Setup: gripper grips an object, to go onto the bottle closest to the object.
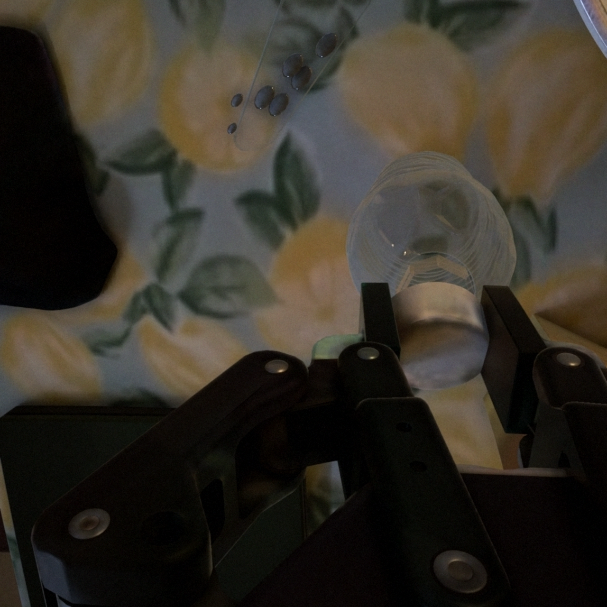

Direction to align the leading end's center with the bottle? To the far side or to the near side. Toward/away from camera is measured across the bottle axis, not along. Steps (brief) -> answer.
Leading end at (430, 318), bottle at (436, 301)
Gap along the axis ≈ 10.7 mm
Pushed straight on, it lands at (429, 307)
Its miss has a component of 5.6 px to the far side
Scale that way ≈ 3.33 px/mm
Offset = 5.6 / 3.33 = 1.7 mm
Final answer: Near side
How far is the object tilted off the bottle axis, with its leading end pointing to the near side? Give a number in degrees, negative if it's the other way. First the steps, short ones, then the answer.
Leading end at (430, 318)
10 mm back along its center line: (434, 345)
If it were straight, that would be at (432, 330)
The difference has a component of 16.5 px to the far side
At about 3.65 px/mm, that's 16.5 / 3.65 = 4.5 mm
Its back end leans asin(4.5 / 10) = 27° that way, so its leading end points to the near side
Final answer: 27
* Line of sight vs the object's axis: 44 deg
